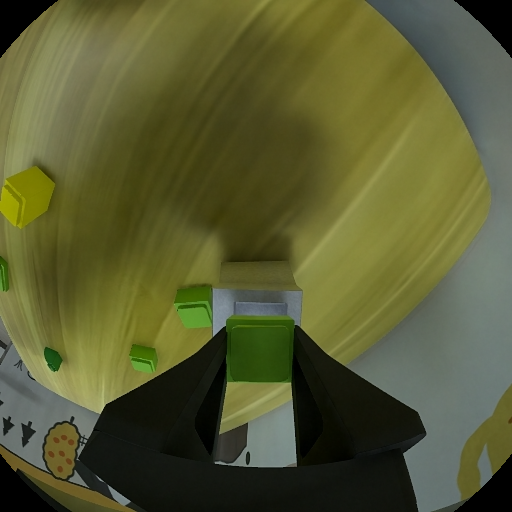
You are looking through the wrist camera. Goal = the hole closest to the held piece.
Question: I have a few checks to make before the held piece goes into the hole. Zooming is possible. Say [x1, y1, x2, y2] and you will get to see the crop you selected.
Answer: [200, 300, 310, 410]
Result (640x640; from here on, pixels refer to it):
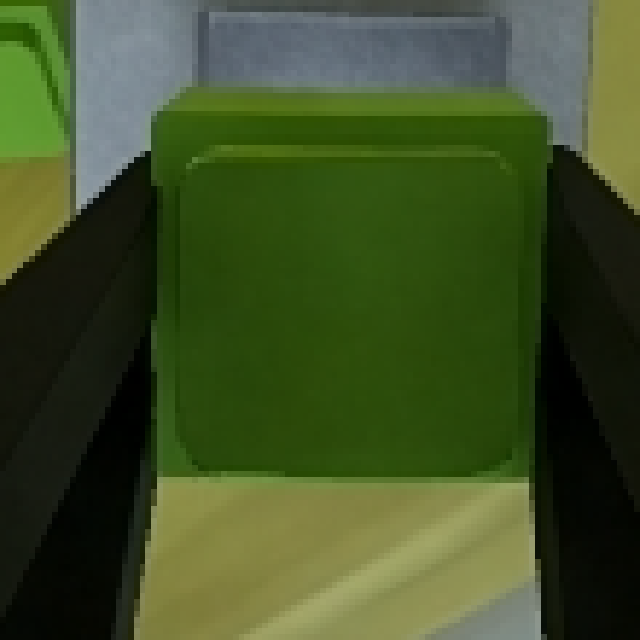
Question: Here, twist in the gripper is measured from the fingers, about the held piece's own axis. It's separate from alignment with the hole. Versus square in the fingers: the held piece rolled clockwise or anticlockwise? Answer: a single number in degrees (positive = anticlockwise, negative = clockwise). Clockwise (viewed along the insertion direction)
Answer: 1
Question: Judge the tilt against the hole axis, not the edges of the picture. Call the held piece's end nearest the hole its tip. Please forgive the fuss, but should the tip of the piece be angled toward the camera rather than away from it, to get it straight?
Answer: Yes
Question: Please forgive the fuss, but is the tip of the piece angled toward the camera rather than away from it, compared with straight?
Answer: No
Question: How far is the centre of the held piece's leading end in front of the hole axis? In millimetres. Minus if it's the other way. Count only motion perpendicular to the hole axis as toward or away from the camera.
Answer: -2.0
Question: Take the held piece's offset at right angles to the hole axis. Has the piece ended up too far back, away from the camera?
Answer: Yes
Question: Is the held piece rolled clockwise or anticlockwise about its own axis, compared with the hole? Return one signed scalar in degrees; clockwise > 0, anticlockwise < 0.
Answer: -1
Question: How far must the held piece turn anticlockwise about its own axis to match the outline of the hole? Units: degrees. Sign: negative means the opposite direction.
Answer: -1
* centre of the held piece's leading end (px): (348, 255)
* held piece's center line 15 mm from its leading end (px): (349, 295)
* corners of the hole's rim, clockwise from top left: (195, 9), (510, 18), (493, 304), (193, 296)
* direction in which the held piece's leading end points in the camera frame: [0.02, 0.16, 0.99]
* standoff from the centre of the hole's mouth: 21.1 mm
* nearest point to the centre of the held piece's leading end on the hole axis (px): (348, 236)
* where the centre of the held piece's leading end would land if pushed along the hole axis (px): (348, 181)
